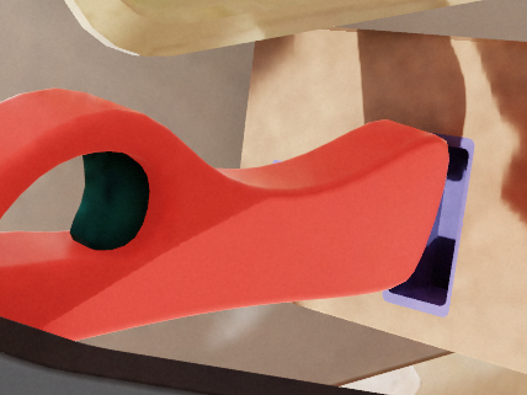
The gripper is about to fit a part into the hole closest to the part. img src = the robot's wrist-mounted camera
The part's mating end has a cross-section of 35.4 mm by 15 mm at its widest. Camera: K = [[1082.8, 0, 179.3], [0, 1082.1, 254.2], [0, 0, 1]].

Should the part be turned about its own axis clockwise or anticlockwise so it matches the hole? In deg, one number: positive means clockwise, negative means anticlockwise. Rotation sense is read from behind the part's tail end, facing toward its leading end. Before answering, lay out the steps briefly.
Across its leading end, its midline runs from (398, 245) to (423, 158)
Matched to the hole, that would run from (403, 247) to (417, 157)
So it's rolled about 8° clockwise
=> -8
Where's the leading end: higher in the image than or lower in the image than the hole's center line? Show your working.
Leading end at (410, 202), hole at (426, 222)
Gap along the axis ≈ 6.0 mm
Pushed straight in, it lands at (424, 202)
Its miss has a component of 21.0 px toward the top of the picture
Scale that way ≈ 4.31 px/mm
Offset = 21.0 / 4.31 = 4.9 mm
=> higher
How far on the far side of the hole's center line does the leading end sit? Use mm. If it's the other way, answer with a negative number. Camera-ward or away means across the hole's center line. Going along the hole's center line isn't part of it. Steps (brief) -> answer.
Leading end at (410, 202), hole at (426, 222)
Gap along the axis ≈ 6.0 mm
Pushed straight in, it lands at (424, 202)
Its miss has a component of 0.9 px further from the camera
Scale that way ≈ 3.77 px/mm
Offset = 0.9 / 3.77 = 0.2 mm
=> 0.2
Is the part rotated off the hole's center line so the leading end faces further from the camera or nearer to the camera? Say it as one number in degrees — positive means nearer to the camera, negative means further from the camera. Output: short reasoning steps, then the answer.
If it were straight, the part would be seen about 32° from end-on
It's seen about 27° from end-on
Its tail end leans 32 - 27 = 5° nearer to the camera, so its leading end points further from the camera
=> -5
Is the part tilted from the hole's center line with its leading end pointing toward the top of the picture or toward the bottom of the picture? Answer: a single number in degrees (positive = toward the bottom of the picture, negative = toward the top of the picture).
-1
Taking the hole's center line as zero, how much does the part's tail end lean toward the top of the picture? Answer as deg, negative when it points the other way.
-1
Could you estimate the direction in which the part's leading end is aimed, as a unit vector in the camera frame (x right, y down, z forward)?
[0.63, -0.07, 0.77]
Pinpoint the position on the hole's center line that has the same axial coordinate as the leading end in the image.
(412, 223)
